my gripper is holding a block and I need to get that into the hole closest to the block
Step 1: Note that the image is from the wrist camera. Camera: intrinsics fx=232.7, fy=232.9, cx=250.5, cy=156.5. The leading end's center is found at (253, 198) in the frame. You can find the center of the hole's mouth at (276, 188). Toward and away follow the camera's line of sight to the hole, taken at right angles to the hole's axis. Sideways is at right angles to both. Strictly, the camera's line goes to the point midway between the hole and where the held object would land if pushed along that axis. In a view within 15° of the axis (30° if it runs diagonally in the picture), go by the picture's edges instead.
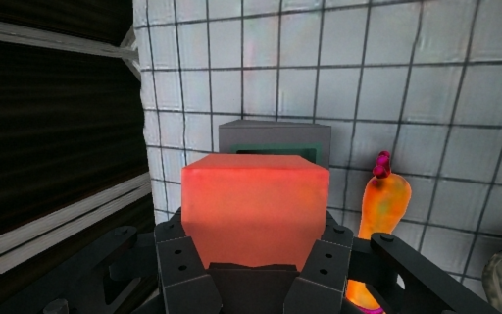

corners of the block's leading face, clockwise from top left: (208, 153), (300, 155), (295, 241), (209, 239)
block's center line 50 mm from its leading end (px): (253, 225)
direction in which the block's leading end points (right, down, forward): [0.01, -0.12, 0.99]
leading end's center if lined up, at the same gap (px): (282, 197)
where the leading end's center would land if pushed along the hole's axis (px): (249, 189)
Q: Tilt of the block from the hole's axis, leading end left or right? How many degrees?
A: right, 5°
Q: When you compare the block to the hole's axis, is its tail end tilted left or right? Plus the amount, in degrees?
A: left, 5°
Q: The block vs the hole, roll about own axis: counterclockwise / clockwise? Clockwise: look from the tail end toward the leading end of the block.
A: clockwise
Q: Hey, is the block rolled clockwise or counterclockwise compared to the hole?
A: clockwise
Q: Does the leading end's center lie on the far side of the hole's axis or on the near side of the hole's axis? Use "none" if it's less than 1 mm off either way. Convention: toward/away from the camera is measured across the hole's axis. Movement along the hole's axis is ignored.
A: near side
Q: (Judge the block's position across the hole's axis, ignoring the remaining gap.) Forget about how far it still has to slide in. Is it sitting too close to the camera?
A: Yes
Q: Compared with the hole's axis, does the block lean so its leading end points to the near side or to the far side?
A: far side
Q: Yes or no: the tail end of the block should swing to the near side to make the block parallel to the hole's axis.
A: no
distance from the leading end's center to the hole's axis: 23.6 mm
